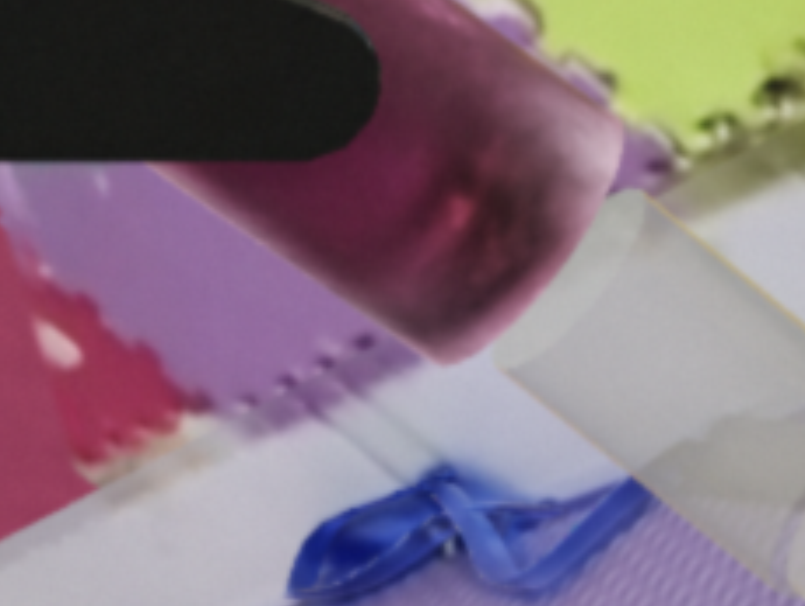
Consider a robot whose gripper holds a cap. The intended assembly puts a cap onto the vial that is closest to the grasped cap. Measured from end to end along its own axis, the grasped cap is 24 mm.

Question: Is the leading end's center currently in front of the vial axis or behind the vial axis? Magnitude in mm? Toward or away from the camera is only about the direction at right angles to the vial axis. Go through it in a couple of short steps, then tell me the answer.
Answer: Leading end at [524, 239], vial at [567, 278]
Gap along the axis ≈ 3.2 mm
Pushed straight on, it lands at [568, 274]
Its miss has a component of 1.6 px away from the viewer
Scale that way ≈ 5.43 px/mm
Offset = 1.6 / 5.43 = 0.3 mm
Answer: Behind, 0.3 mm

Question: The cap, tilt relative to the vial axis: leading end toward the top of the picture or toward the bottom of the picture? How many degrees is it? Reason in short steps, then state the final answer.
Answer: Leading end at [524, 239]
10 mm back along its center line: [379, 136]
If it were straight, that would be at [386, 127]
The difference has a component of 11.0 px toward the bottom of the picture
At about 18.49 px/mm, that's 11.0 / 18.49 = 0.6 mm
Its rear end leans asin(0.6 / 10) = 3° that way, so its leading end points toward the top of the picture
Answer: Up, 3 degrees

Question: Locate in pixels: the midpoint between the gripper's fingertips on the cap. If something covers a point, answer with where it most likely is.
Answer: [384, 54]

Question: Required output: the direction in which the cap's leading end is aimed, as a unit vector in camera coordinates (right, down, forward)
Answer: [0.81, 0.56, 0.18]

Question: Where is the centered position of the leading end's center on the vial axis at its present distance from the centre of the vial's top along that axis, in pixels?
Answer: [523, 243]
